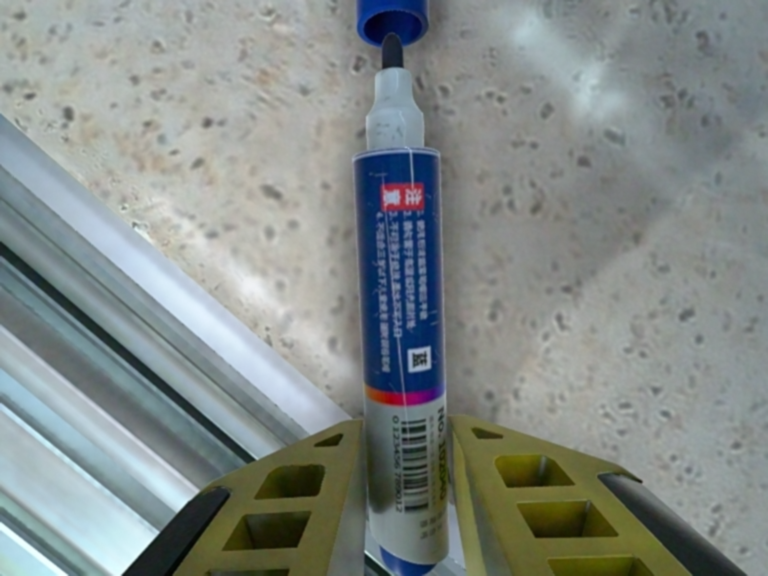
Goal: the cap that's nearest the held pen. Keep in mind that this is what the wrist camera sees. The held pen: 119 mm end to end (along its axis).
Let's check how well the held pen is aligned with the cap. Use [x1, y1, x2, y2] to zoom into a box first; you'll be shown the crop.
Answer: [280, 10, 550, 280]
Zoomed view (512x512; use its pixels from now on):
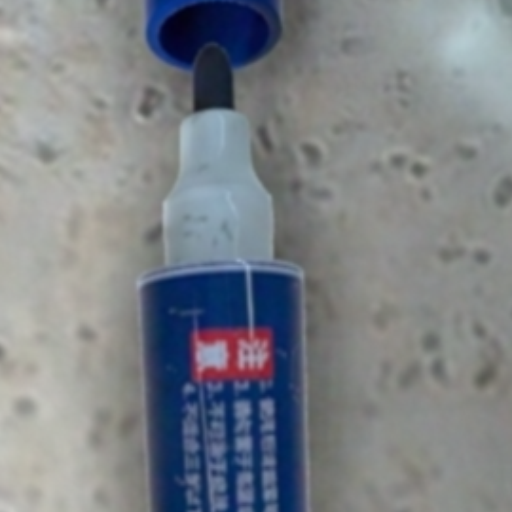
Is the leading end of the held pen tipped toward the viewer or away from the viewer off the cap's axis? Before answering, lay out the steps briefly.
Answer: Leading end at (211, 45)
30 mm back along its center line: (221, 334)
If it were straight, that would be at (219, 333)
The difference has a component of 2.0 px away from the viewer
At about 1.48 px/mm, that's 2.0 / 1.48 = 1.4 mm
Its rear end leans asin(1.4 / 30) = 3° that way, so its leading end points toward the viewer
Answer: Toward
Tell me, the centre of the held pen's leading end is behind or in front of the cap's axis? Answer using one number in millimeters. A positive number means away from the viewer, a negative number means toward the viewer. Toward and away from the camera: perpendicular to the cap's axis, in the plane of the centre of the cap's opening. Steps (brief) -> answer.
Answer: Leading end at (211, 45), cap at (213, 36)
Gap along the axis ≈ 3.6 mm
Pushed straight in, it lands at (210, 8)
Its miss has a component of 28.1 px toward the viewer
Scale that way ≈ 5.57 px/mm
Offset = 28.1 / 5.57 = 5.0 mm
Answer: -5.0
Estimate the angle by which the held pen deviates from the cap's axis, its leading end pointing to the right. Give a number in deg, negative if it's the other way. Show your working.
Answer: Leading end at (211, 45)
30 mm back along its center line: (221, 334)
If it were straight, that would be at (219, 333)
The difference has a component of 2.4 px to the right
At about 8.92 px/mm, that's 2.4 / 8.92 = 0.3 mm
Its rear end leans asin(0.3 / 30) = 1° that way, so its leading end points to the left
Answer: -1
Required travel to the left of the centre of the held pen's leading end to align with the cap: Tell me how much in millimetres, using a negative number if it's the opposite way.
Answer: -0.3
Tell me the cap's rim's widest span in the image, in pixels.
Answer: 110 px
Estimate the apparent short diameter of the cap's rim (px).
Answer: 65 px
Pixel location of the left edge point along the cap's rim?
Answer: (158, 40)
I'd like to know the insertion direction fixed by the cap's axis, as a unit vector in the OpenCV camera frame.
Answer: [-0.03, -0.99, -0.11]
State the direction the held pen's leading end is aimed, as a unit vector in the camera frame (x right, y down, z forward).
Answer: [-0.04, -0.99, -0.15]
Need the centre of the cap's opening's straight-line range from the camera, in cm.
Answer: 9.6 cm
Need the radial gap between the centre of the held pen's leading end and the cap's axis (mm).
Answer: 5.1 mm
